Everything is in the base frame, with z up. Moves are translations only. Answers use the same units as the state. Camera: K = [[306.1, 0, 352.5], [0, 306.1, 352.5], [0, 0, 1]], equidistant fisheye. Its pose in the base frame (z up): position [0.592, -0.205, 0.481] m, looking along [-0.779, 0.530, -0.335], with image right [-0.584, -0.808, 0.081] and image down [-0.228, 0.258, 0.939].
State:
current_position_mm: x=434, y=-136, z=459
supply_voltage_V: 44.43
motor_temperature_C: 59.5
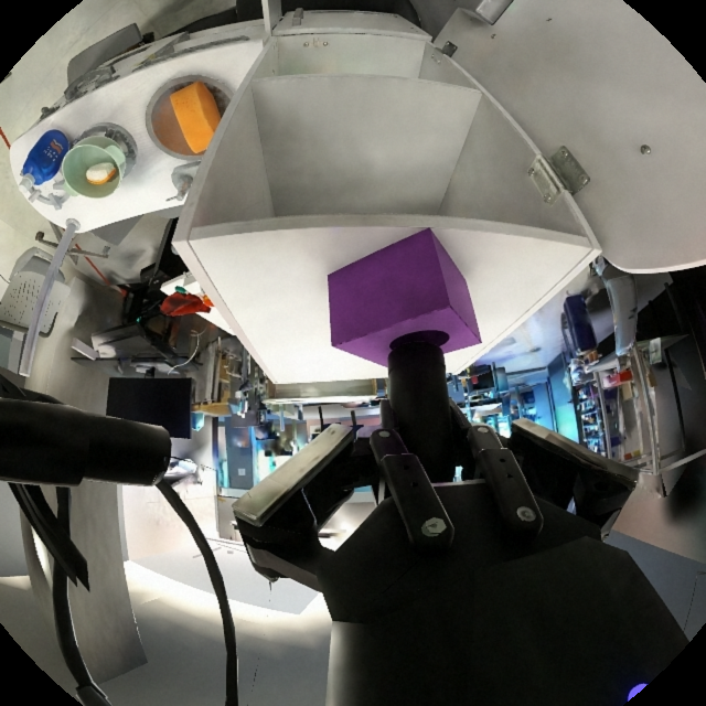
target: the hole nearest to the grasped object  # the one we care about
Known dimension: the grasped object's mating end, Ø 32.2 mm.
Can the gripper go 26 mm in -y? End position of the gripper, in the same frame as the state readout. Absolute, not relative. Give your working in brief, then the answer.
Now at x=434, y=-136, z=459
Move by x=0, y=-26, z=0
x: 434 + 0 = 434
y: -136 - 26 = -162
z: 459 + 0 = 459
Answer: x=434, y=-162, z=459
